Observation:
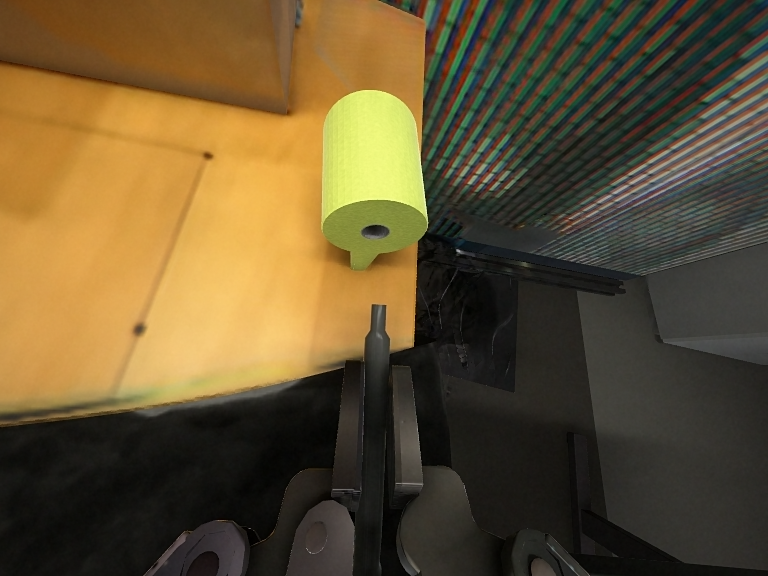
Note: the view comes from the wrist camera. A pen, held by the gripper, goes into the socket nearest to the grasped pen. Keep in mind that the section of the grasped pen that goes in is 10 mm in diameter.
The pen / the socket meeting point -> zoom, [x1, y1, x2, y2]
[250, 220, 460, 430]
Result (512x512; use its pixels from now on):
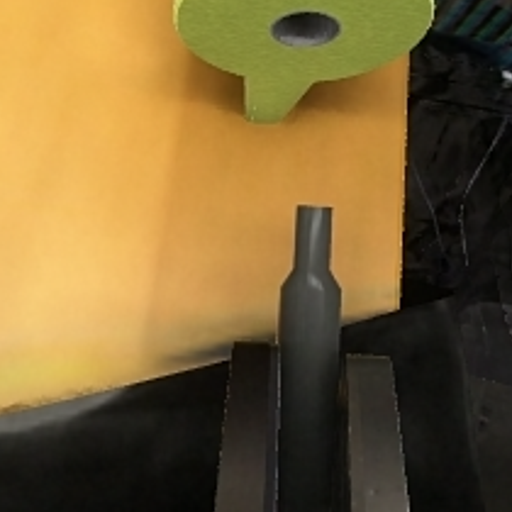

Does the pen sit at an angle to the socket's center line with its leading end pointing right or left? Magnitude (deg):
Right, 5.7°

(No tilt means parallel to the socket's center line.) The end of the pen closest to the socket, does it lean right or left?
It leans right.

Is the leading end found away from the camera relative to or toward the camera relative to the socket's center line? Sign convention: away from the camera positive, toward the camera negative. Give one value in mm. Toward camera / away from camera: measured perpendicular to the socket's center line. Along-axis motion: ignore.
+2.6

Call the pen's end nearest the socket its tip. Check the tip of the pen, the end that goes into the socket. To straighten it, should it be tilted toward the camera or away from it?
Away from it

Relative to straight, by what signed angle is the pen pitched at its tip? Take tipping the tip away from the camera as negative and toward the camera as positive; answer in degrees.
+11.0°

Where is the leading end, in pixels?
(314, 206)

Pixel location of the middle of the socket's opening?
(305, 30)

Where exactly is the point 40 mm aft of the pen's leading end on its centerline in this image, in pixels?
(301, 463)

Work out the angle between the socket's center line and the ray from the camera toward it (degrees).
60.6°

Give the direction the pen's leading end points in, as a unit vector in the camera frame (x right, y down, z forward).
[0.05, -0.99, 0.09]

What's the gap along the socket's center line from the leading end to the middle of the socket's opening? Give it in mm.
30.5 mm

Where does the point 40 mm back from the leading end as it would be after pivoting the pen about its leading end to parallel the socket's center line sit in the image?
(328, 480)

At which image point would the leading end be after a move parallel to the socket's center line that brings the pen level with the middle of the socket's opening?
(305, 37)
